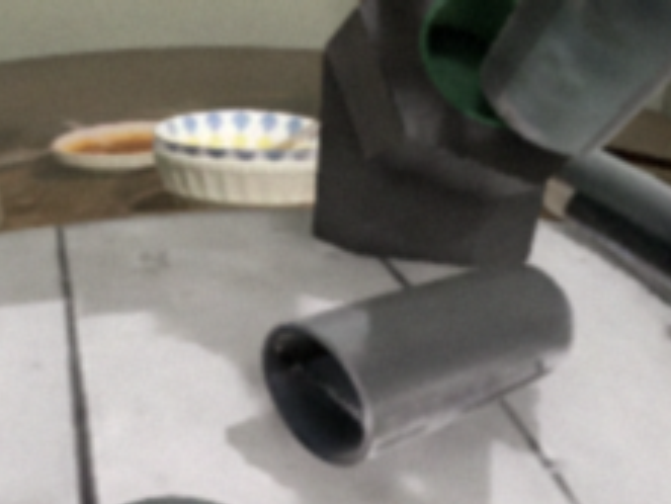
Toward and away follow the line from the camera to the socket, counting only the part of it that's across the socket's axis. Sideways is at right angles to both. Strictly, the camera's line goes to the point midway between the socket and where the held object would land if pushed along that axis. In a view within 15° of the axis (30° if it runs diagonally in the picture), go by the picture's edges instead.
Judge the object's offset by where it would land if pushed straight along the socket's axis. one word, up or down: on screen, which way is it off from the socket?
down
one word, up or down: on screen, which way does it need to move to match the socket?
up
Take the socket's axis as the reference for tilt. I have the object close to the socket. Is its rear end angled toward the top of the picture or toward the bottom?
Top
